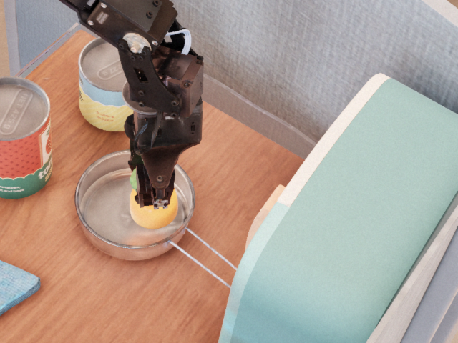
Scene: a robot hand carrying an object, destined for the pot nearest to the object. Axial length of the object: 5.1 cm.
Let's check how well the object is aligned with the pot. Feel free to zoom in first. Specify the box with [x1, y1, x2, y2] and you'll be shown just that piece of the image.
[20, 93, 270, 343]
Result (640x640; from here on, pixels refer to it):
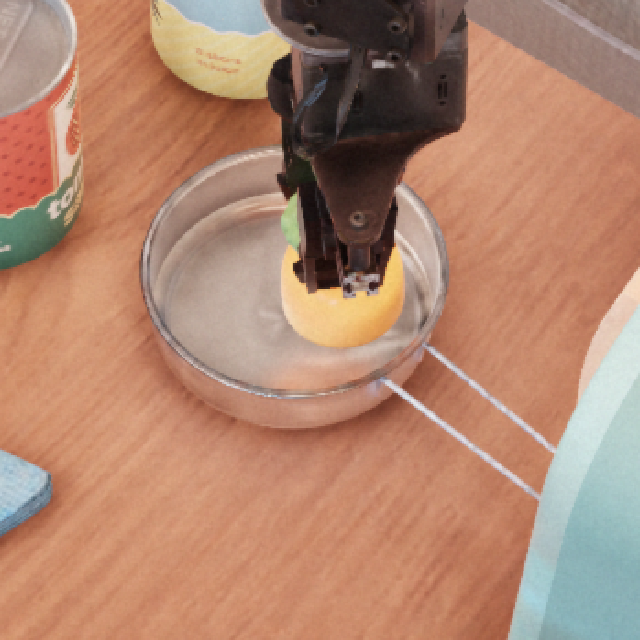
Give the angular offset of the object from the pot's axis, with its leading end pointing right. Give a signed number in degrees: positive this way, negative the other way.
5
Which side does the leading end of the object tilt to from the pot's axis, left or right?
Right
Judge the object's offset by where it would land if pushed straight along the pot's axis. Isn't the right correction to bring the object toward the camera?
No
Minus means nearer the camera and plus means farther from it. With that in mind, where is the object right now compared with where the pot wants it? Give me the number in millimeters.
-16 mm
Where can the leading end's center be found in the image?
(343, 300)
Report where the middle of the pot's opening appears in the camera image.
(295, 265)
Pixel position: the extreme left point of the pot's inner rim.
(147, 255)
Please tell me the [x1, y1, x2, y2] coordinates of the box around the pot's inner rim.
[149, 150, 440, 388]
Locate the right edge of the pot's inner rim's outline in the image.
(442, 275)
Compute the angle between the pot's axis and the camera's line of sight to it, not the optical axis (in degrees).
35
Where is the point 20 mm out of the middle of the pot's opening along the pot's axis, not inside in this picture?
(297, 229)
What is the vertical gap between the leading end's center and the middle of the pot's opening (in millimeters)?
6
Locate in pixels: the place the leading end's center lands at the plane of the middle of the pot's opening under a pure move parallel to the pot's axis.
(342, 310)
